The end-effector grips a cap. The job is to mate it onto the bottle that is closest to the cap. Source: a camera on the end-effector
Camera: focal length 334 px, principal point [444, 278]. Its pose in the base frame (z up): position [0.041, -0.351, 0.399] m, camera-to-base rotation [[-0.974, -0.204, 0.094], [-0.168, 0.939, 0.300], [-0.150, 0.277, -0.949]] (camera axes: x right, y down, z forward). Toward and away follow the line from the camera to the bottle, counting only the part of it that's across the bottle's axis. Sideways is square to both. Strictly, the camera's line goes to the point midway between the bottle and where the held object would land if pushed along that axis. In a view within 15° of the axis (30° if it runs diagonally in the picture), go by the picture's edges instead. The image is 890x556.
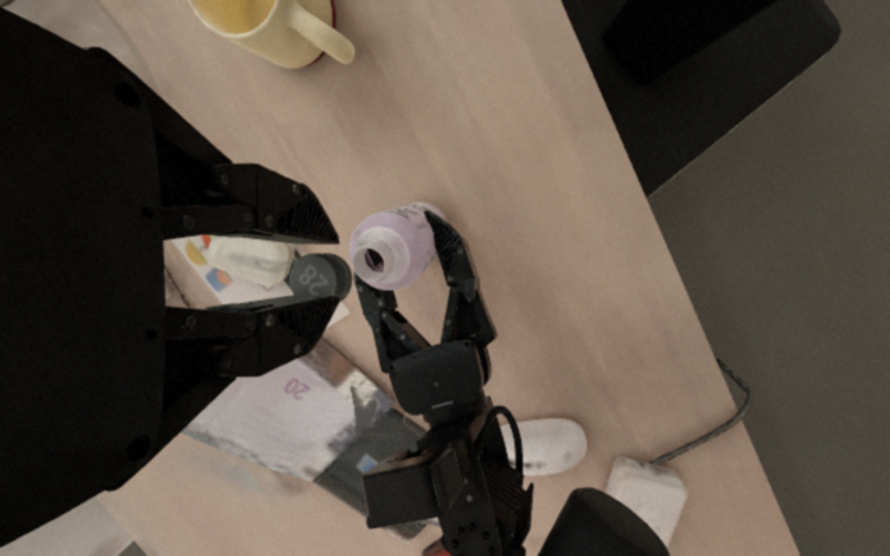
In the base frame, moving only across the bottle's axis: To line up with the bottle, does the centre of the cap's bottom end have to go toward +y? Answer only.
No

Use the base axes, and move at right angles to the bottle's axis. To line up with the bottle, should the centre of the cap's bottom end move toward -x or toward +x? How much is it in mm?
12.7 mm -x

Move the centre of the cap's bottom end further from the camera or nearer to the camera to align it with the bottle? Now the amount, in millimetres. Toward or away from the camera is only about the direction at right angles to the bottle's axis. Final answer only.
12.4 mm nearer

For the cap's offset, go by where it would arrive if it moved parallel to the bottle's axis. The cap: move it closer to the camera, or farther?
Closer

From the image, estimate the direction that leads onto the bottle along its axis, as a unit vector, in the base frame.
[0.00, 0.00, -1.00]

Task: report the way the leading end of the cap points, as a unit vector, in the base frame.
[-0.09, 0.23, -0.97]

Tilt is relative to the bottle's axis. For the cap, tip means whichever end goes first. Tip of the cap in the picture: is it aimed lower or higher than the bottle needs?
lower

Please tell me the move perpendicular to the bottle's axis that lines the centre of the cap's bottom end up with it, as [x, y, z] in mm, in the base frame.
[-12.7, -4.2, 0.0]

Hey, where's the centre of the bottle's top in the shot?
[369, 264]

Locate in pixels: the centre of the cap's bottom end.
[329, 279]

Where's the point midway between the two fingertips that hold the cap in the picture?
[319, 279]

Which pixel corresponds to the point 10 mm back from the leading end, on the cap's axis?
[319, 279]

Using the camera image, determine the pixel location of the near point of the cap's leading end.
[349, 266]

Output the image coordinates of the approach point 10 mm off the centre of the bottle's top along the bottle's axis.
[363, 267]

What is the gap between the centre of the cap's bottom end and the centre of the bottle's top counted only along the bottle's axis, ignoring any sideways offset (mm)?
30.9

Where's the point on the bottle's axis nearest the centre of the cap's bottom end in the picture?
[349, 276]

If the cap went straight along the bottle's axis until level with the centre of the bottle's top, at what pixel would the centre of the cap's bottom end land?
[350, 266]
